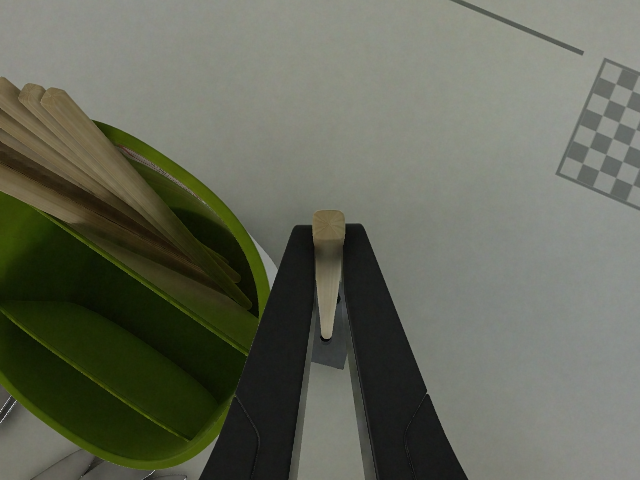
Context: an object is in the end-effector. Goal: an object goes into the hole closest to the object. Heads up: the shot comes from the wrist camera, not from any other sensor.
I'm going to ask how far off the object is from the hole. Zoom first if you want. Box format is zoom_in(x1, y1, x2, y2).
zoom_in(260, 290, 360, 390)
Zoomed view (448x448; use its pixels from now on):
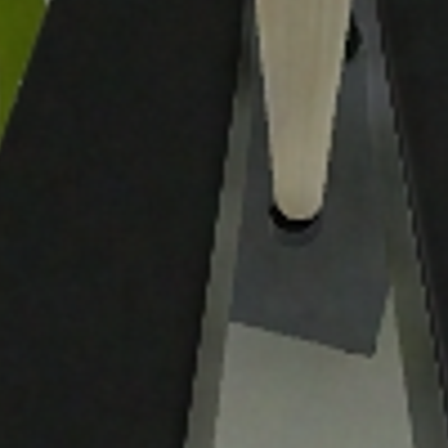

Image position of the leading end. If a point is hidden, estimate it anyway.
(298, 196)

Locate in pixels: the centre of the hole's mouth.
(294, 220)

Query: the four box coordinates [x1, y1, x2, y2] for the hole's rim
[267, 192, 322, 248]

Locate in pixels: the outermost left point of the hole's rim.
(267, 220)

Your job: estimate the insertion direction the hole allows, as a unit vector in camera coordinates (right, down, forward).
[0.00, 0.09, 1.00]

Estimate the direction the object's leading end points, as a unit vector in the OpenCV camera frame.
[0.01, 0.24, 0.97]

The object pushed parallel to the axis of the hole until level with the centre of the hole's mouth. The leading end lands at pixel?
(298, 194)

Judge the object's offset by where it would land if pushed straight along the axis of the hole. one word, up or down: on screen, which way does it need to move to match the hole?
down

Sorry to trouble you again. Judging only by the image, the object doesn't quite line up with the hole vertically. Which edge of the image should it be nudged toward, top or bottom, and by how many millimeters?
Bottom, 2.8 mm

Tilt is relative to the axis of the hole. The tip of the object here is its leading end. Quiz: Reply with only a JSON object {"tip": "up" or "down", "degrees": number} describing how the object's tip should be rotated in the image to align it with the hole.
{"tip": "up", "degrees": 8.4}

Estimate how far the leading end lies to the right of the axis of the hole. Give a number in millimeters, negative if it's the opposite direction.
0.4
